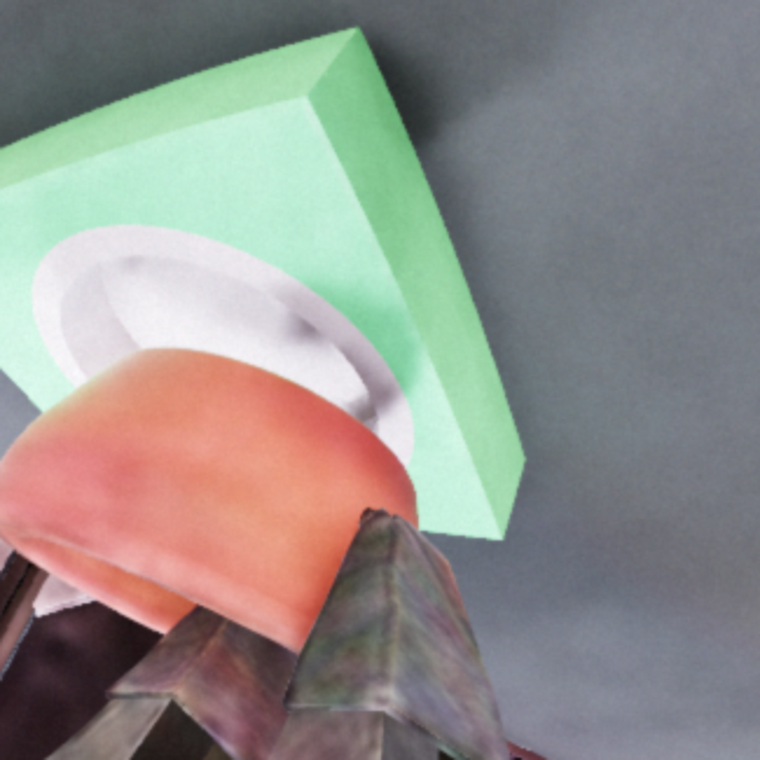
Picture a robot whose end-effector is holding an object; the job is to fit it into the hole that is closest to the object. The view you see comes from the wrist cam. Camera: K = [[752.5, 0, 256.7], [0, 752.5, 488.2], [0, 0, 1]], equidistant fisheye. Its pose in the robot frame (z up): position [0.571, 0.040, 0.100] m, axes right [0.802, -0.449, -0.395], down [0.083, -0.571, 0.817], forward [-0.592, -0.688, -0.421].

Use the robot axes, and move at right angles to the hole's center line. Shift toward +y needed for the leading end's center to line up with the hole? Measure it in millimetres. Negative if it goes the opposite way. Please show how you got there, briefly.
Move to the right ≈ -12.7 mm, along [0.70, -0.71, 0.00]
Move further from the camera ≈ 26.7 mm, along [-0.71, -0.70, 0.00]
y: -12.7 × -0.71 + 26.7 × -0.7 = -9.7 mm
Answer: -9.7
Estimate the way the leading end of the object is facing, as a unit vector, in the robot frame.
[0.07, 0.11, -0.99]
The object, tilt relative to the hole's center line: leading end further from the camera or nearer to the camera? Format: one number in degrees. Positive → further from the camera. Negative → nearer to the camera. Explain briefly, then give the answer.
Leading end at x=261, y=441
30 mm back along its center line: x=183, y=608
If it were straight, that would be at x=181, y=603
The difference has a component of 6.3 px further from the camera
At about 1.69 px/mm, that's 6.3 / 1.69 = 3.7 mm
Its tail end leans asin(3.7 / 30) = 7° that way, so its leading end points nearer to the camera
Answer: -7
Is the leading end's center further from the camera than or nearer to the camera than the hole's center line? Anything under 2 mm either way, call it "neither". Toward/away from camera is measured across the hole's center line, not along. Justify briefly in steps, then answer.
Leading end at x=261, y=441, hole at x=210, y=387
Gap along the axis ≈ 19.9 mm
Pushed straight in, it lands at x=306, y=352
Its miss has a component of 75.6 px nearer to the camera
Scale that way ≈ 2.83 px/mm
Offset = 75.6 / 2.83 = 26.7 mm
Answer: nearer
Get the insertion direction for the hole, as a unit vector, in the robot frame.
[0.00, 0.00, -1.00]
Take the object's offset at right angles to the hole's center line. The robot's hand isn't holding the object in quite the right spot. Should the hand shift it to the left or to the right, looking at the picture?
It should shift it to the left.
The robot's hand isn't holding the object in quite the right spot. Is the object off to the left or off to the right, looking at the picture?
It's off to the right.
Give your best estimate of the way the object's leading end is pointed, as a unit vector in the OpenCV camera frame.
[0.40, -0.86, 0.30]
